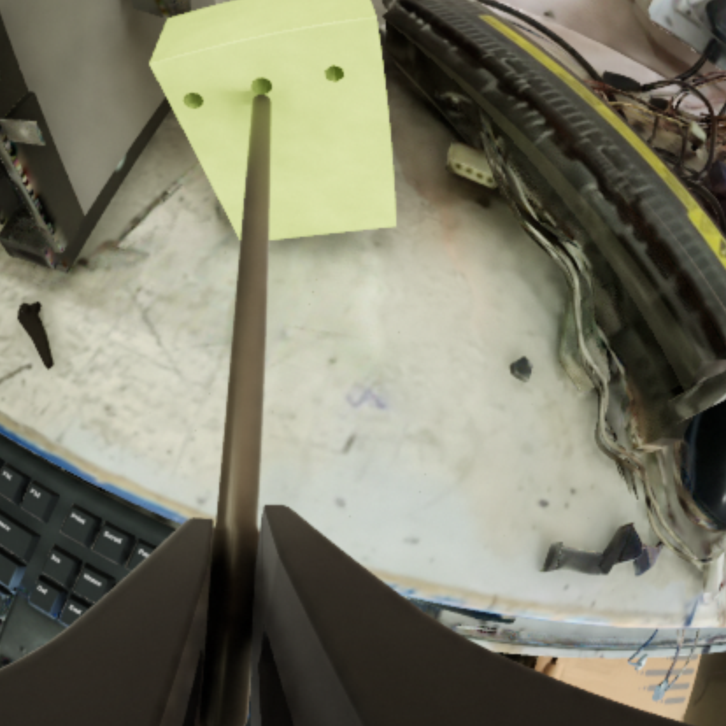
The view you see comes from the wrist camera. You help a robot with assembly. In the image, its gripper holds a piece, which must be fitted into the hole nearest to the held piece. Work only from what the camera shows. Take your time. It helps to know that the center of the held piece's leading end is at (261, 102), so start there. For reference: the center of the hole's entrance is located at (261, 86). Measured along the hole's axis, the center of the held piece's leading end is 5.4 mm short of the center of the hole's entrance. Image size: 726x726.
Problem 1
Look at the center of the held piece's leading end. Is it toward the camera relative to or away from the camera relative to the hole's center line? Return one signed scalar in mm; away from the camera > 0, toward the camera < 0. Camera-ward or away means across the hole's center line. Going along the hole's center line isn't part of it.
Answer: 2.1
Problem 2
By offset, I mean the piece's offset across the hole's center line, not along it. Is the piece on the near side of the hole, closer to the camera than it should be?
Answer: No
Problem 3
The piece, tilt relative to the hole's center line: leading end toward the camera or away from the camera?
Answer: away
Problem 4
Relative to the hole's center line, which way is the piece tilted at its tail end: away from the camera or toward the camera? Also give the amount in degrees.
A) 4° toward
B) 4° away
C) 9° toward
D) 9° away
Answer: C
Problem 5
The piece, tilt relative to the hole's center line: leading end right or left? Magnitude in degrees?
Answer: 0°
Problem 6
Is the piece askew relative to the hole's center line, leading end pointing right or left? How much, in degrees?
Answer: 0°
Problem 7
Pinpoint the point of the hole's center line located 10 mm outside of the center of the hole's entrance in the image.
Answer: (260, 105)
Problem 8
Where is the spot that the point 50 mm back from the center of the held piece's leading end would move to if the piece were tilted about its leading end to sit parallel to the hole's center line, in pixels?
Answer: (253, 239)
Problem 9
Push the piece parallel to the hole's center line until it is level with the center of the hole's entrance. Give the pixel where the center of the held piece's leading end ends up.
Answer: (262, 91)
